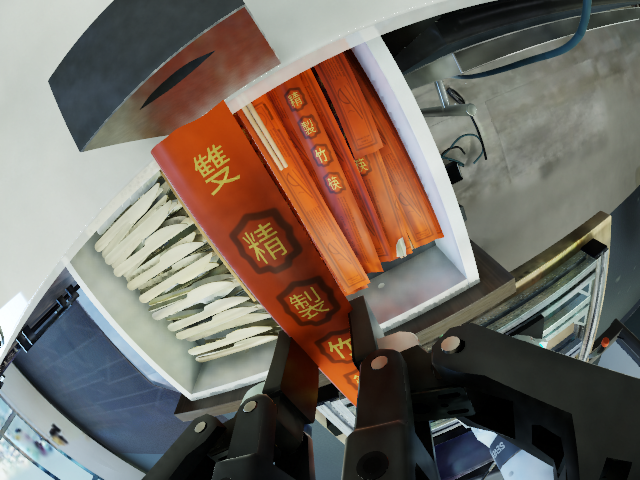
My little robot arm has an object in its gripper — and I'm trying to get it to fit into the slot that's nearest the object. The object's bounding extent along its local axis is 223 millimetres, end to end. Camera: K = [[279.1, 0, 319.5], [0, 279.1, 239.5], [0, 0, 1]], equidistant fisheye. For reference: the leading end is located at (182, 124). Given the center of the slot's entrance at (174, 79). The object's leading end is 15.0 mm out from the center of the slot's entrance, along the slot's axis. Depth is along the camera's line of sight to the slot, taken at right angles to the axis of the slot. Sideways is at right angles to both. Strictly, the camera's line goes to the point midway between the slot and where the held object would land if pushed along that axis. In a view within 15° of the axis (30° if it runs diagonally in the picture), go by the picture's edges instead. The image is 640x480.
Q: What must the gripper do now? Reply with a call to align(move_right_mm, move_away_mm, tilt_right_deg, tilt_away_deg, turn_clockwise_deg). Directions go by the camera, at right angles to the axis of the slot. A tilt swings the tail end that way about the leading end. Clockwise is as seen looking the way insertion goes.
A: align(4.6, 3.3, 0, -4, 0)
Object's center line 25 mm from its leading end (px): (228, 196)
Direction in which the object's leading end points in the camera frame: [-0.47, -0.78, -0.41]
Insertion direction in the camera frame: [-0.49, -0.79, -0.35]
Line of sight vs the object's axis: 79°
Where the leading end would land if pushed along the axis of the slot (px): (159, 84)
